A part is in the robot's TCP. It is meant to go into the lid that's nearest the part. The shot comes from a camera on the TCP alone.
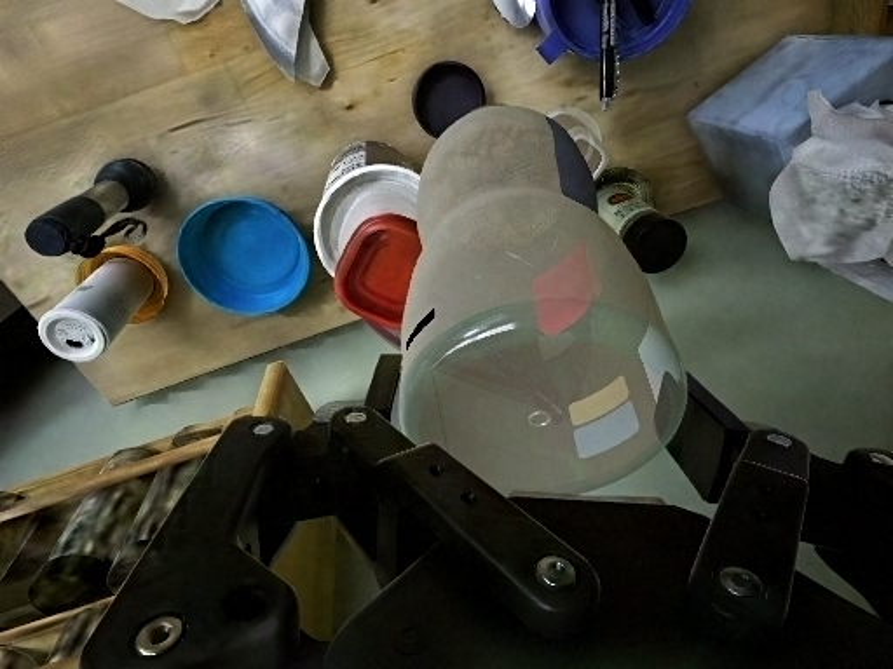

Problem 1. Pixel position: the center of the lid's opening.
(449, 102)
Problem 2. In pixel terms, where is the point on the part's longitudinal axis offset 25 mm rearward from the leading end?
(498, 176)
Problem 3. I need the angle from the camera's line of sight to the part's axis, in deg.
23°
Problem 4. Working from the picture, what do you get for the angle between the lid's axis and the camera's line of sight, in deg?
10°
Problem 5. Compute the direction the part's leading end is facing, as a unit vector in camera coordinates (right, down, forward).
[0.01, -0.67, 0.74]
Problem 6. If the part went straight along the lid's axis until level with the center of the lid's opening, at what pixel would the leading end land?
(447, 109)
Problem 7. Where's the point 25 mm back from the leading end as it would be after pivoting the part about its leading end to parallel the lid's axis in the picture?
(505, 167)
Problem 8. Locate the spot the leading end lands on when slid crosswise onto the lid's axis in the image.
(499, 146)
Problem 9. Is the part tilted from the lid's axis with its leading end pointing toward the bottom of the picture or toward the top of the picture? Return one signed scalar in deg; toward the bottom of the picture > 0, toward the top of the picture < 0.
-11
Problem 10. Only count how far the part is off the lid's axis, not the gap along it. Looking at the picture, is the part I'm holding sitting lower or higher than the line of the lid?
lower
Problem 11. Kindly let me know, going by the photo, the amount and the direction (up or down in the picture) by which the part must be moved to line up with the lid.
Up, 5.6 mm
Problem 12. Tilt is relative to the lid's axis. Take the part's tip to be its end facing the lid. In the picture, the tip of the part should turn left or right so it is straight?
left
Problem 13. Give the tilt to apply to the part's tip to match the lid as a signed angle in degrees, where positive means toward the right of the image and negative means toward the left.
-8°
